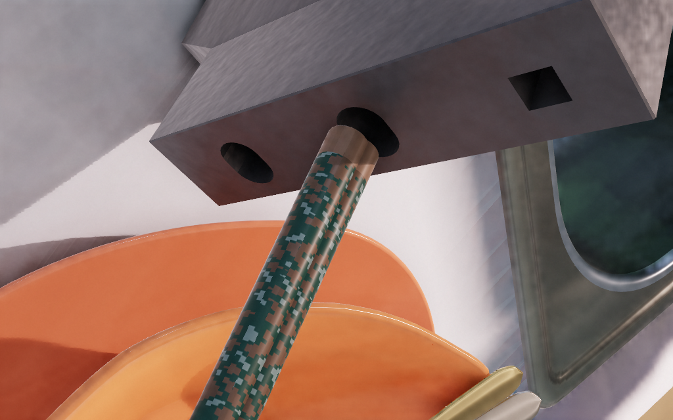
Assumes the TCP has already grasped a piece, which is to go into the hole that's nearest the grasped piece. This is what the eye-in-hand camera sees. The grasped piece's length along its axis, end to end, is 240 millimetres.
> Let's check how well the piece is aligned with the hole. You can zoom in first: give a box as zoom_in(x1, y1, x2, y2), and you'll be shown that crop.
zoom_in(160, 40, 540, 420)
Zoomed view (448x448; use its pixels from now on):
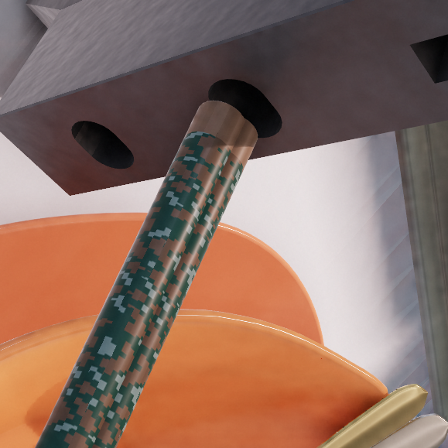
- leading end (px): [229, 121]
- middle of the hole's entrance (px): [245, 109]
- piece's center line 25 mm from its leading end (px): [180, 225]
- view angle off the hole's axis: 52°
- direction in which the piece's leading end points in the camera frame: [0.36, -0.78, 0.51]
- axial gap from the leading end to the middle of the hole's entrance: 7.1 mm
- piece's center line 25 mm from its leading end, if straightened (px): [180, 225]
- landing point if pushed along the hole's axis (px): [241, 95]
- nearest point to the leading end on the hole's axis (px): [232, 135]
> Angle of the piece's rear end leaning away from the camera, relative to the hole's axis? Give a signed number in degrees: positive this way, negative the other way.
1
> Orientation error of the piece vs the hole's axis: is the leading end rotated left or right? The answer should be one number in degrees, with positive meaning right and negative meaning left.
0
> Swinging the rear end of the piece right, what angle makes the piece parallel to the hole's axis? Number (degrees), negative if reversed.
0
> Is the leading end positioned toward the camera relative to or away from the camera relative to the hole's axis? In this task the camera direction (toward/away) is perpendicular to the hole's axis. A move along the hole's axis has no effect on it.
toward
